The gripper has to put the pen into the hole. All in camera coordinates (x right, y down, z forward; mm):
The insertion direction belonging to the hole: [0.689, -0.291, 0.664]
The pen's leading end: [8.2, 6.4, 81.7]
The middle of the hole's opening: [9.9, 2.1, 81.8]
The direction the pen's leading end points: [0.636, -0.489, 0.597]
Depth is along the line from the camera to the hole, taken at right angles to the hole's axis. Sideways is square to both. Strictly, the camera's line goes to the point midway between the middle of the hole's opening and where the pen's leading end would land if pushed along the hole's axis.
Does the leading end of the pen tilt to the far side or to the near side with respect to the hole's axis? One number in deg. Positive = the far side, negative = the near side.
-6
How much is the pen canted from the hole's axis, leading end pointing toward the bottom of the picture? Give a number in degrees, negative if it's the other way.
-11
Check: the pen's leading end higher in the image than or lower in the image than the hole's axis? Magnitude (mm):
Lower, 3 mm
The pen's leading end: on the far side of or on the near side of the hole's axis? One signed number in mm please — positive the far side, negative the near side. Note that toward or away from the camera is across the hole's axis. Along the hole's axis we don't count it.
3
